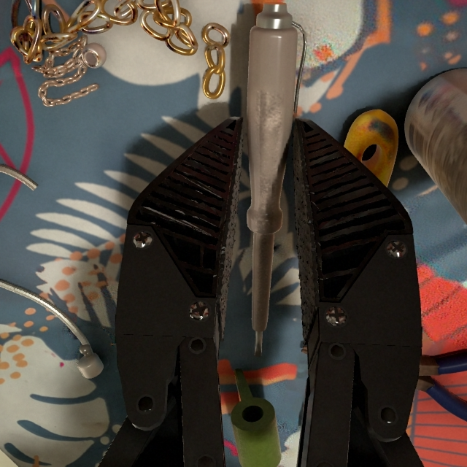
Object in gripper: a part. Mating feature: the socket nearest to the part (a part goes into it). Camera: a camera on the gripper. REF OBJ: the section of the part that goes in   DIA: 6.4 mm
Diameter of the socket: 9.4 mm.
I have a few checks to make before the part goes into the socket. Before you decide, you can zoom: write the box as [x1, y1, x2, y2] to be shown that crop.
[190, 307, 350, 467]
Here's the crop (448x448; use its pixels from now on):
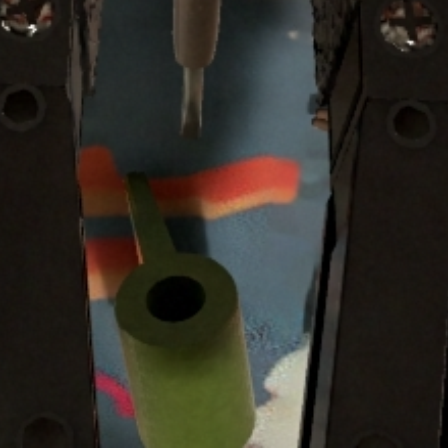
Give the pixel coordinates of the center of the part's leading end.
[190, 137]
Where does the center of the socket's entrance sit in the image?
[175, 298]
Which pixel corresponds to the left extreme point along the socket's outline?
[145, 303]
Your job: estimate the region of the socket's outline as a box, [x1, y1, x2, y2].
[145, 275, 205, 322]
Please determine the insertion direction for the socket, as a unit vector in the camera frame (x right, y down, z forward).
[0.15, 0.88, 0.45]
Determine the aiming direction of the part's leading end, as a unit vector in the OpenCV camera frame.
[-0.01, 0.87, 0.49]
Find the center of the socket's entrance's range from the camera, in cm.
24.2 cm
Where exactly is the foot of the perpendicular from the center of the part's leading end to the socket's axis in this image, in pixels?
[149, 148]
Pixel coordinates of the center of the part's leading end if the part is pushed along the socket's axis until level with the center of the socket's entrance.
[214, 287]
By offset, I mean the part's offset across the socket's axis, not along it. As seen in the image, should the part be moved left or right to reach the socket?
Left
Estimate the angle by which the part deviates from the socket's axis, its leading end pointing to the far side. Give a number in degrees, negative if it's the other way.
+3.1
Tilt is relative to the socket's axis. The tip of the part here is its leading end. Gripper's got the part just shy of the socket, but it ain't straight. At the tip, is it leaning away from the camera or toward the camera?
Away
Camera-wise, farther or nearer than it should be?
Farther
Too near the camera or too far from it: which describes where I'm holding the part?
Too far from it.
